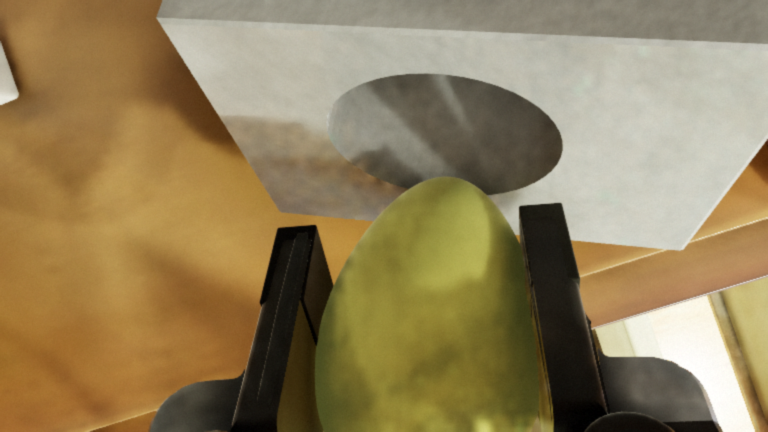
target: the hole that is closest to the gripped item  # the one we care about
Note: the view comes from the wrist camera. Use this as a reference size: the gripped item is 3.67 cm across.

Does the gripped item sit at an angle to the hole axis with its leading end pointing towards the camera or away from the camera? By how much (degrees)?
0°
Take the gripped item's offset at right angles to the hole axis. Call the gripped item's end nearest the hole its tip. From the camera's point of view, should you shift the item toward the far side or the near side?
The near side
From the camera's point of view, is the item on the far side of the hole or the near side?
The far side
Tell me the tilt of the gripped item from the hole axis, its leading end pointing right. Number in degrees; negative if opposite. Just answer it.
-1
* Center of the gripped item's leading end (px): x=451, y=181
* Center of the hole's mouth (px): x=441, y=144
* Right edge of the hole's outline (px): x=560, y=159
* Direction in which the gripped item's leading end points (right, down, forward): [0.15, -0.91, 0.39]
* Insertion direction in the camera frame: [0.16, -0.91, 0.39]
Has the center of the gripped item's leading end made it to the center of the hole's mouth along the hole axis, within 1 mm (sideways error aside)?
Yes
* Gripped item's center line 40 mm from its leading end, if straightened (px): x=421, y=406
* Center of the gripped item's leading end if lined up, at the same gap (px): x=441, y=145
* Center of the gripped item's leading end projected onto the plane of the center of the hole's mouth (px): x=451, y=180
